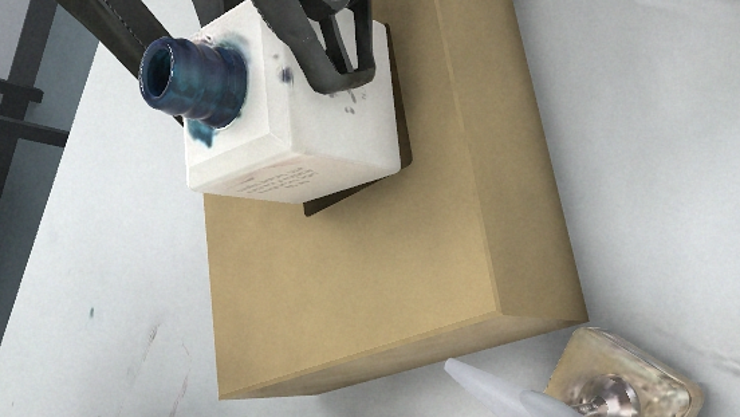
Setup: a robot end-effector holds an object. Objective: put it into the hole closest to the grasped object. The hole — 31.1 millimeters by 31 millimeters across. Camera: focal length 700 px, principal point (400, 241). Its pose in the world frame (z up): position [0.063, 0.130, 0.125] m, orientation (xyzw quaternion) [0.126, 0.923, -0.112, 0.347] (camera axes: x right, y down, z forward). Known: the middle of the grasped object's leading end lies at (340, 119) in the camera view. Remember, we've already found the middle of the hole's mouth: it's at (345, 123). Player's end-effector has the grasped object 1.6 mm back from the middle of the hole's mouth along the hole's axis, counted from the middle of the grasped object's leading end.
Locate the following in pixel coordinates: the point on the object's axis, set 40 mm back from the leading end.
(162, 73)
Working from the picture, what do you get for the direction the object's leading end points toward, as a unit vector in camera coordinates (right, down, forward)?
[0.64, 0.05, 0.77]
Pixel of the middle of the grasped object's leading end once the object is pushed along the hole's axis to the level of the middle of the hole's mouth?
(346, 121)
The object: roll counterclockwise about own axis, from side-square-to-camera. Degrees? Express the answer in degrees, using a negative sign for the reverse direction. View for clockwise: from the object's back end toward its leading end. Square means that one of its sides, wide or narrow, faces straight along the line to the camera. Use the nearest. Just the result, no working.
26.6
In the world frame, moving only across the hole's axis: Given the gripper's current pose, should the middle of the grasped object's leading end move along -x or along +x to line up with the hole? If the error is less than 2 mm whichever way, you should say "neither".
neither
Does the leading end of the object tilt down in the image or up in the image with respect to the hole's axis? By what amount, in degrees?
Up, 3.2°
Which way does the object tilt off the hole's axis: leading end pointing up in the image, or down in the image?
Up
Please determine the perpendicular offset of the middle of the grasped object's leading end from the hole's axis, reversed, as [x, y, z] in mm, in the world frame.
[0.5, 0.3, 0.0]
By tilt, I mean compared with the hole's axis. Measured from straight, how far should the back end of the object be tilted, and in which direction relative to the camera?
3.5°, away from the camera
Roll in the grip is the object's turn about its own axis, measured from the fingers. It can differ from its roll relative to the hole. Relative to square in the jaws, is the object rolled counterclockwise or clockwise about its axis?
Clockwise
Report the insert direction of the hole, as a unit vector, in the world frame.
[0.00, 0.00, -1.00]
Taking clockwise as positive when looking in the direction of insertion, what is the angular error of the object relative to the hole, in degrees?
7.7°
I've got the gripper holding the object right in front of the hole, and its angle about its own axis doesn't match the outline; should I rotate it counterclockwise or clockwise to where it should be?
Rotate it 7.7° counterclockwise.
